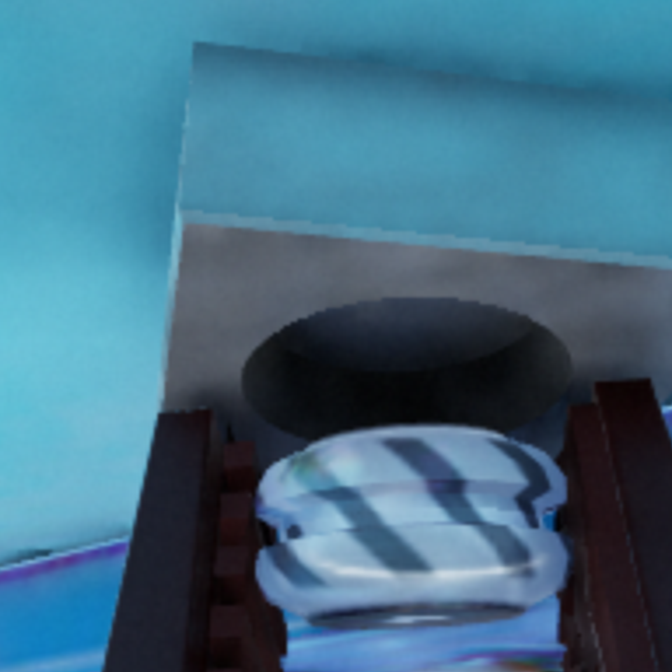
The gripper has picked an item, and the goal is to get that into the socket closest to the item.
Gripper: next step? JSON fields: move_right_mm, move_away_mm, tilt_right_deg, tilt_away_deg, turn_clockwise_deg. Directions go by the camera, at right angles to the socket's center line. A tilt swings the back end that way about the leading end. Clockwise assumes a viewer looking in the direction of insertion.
{"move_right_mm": 0.3, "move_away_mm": -5.7, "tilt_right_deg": 0, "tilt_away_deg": -11, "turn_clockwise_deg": 0}
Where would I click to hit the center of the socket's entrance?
(406, 384)
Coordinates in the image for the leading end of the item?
(406, 448)
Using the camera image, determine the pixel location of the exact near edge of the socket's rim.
(401, 297)
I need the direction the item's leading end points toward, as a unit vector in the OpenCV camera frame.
[-0.04, -0.91, 0.41]
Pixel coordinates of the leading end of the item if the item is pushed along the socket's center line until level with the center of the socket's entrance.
(404, 420)
